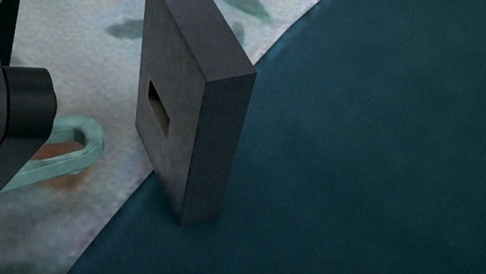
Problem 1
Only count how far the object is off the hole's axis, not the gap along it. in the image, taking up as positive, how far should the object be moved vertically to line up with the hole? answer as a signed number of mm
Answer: +5.0 mm
